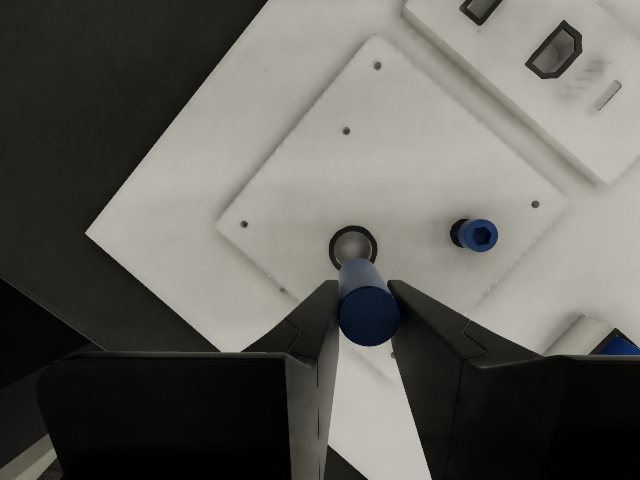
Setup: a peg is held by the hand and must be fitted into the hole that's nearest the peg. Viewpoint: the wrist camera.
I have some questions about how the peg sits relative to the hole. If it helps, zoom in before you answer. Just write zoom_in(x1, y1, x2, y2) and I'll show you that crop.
zoom_in(280, 210, 420, 350)
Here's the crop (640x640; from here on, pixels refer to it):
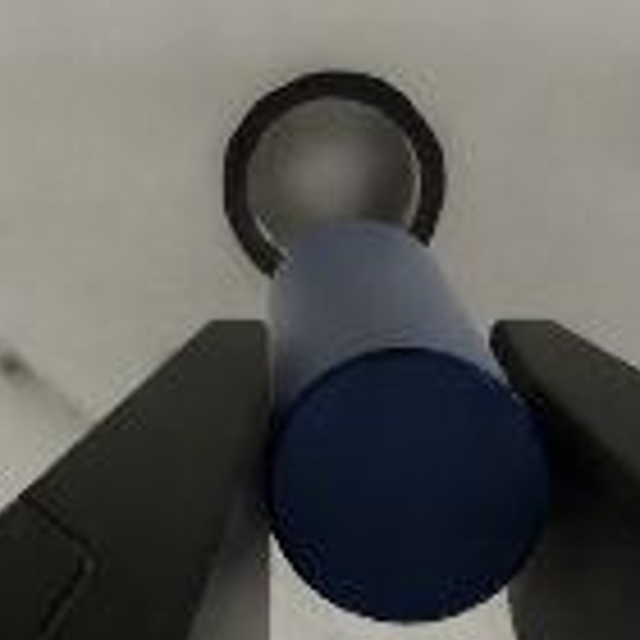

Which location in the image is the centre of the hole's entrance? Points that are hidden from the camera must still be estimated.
(333, 185)

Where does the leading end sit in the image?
(358, 310)

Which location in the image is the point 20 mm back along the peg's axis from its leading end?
(372, 362)

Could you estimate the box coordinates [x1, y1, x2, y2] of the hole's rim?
[246, 97, 421, 272]

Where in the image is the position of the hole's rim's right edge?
(422, 185)

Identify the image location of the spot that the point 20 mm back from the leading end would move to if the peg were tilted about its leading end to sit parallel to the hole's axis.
(373, 358)

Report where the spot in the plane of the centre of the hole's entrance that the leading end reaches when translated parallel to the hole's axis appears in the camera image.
(348, 277)

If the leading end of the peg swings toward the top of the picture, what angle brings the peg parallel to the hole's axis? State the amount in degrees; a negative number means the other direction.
-1

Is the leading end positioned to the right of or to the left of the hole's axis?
right

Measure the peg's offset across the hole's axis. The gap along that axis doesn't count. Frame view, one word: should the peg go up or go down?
up
